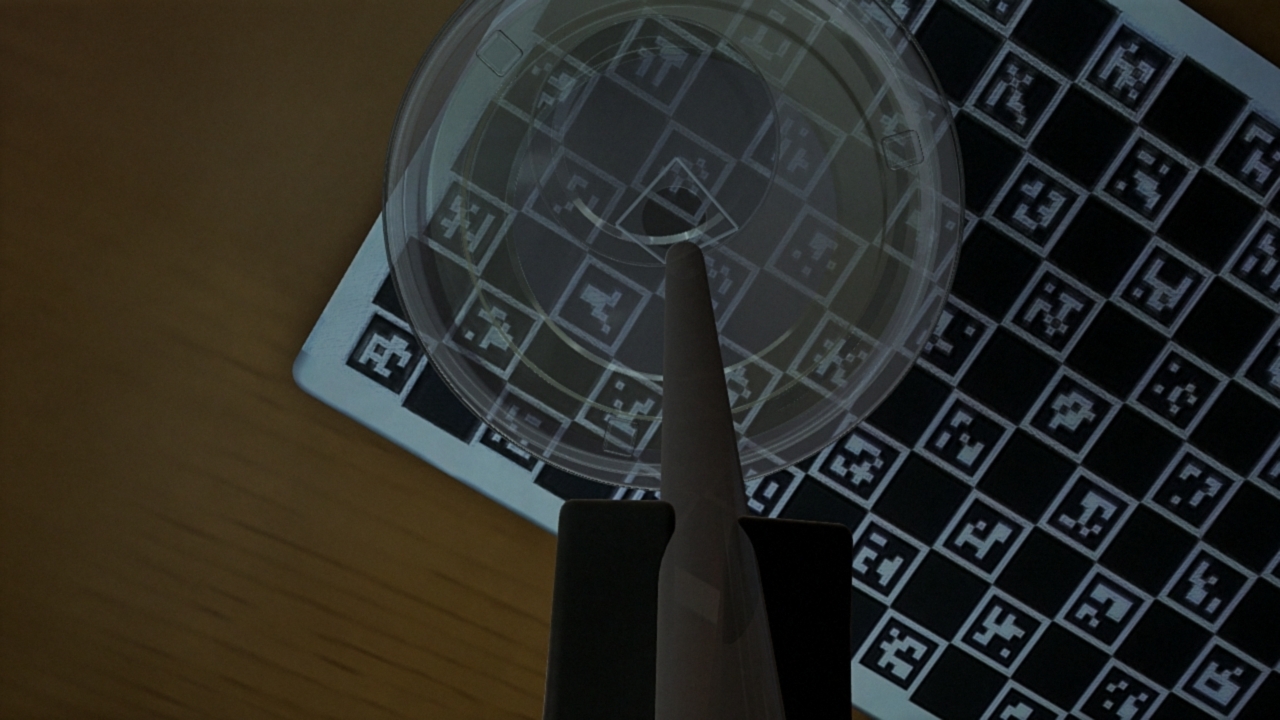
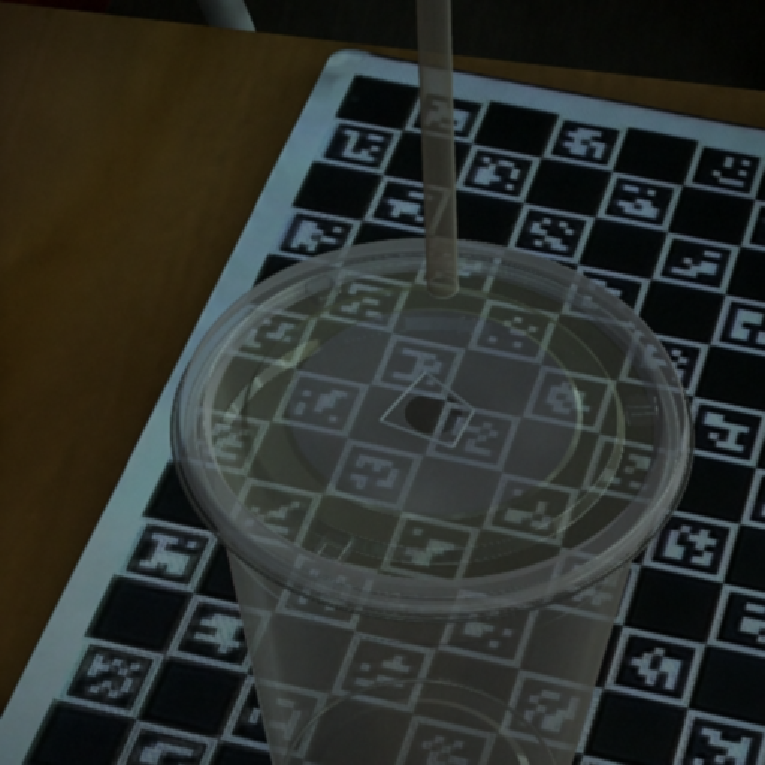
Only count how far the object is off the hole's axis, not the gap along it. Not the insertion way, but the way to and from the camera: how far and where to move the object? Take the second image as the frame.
0.7 mm closer to the camera

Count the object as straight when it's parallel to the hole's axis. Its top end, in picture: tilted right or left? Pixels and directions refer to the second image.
left

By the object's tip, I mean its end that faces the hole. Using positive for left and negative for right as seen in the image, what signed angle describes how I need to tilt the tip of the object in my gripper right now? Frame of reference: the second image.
4°

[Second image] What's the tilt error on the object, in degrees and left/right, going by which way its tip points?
4° right

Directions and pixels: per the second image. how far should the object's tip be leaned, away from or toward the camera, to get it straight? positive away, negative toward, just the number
-2°

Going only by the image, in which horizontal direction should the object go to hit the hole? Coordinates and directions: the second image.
Leftward

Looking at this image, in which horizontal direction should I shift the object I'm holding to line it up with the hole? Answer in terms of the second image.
To the left.
